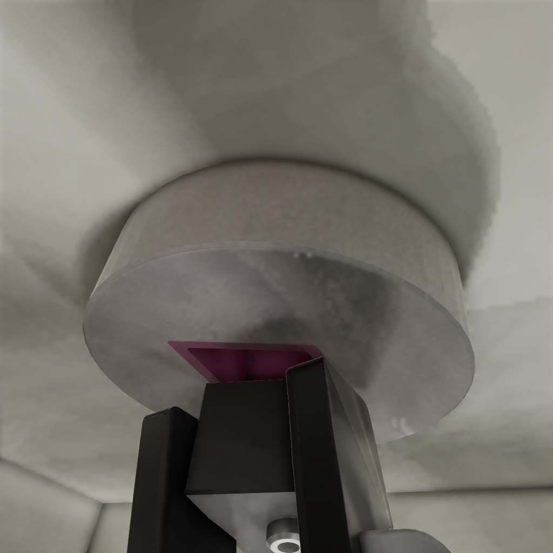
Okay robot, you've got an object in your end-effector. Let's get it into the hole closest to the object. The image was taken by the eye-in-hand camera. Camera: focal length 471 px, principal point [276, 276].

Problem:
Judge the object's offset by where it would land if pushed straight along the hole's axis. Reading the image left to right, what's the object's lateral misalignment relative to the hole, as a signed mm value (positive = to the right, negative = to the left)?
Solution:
+4.5 mm
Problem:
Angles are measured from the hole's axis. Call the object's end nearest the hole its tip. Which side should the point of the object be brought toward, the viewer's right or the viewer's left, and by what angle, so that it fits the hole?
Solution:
The viewer's right, 4.1°
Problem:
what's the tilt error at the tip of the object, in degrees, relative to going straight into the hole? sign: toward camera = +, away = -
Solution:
-14.1°
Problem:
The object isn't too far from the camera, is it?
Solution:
Yes, it is.
